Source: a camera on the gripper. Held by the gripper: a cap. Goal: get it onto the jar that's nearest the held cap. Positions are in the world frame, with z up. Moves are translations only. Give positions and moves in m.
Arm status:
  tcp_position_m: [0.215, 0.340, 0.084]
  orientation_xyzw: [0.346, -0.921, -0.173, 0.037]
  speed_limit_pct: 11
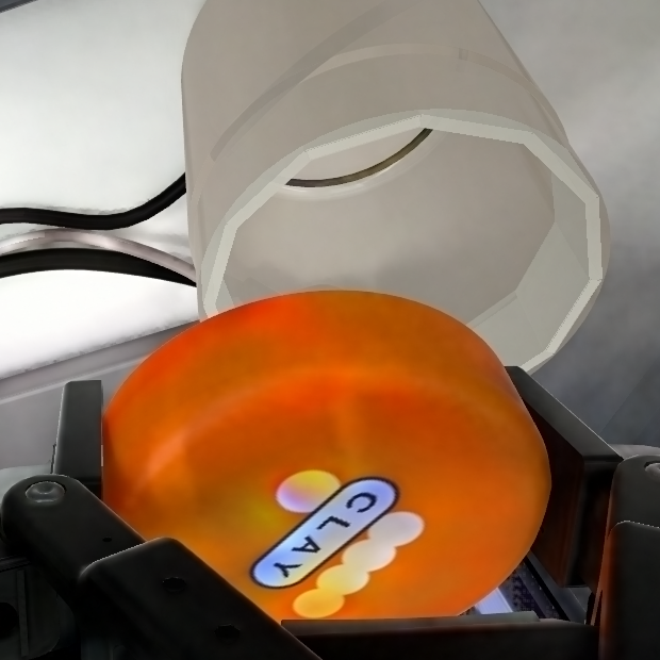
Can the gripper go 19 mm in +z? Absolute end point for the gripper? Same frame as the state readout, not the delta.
[0.215, 0.340, 0.103]

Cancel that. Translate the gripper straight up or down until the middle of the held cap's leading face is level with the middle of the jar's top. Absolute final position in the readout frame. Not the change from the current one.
[0.215, 0.340, 0.069]
